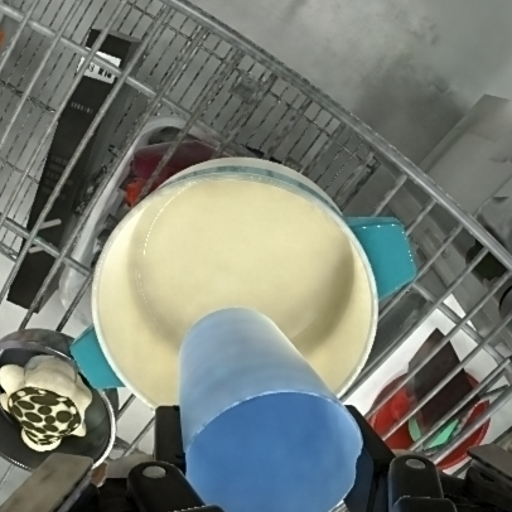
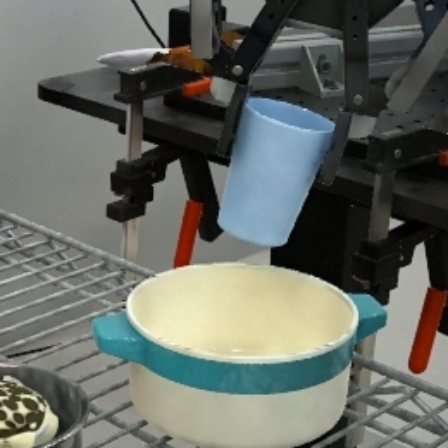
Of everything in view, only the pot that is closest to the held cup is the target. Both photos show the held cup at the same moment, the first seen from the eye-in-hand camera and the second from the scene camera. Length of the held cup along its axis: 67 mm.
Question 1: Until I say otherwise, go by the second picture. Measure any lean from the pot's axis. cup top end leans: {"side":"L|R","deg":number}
{"side":"R","deg":14}
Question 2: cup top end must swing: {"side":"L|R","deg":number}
{"side":"L","deg":14}
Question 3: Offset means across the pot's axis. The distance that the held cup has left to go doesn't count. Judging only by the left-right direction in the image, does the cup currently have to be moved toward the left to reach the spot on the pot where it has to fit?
Yes
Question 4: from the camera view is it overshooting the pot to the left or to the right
to the right
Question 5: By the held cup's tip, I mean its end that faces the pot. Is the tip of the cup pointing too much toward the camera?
Yes
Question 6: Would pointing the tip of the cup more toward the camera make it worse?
Yes
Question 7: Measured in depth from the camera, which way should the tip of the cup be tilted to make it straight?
Away from the camera
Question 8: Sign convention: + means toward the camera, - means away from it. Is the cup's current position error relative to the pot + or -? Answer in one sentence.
The error is -.
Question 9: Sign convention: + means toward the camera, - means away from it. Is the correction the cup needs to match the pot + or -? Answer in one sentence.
The correction is +.
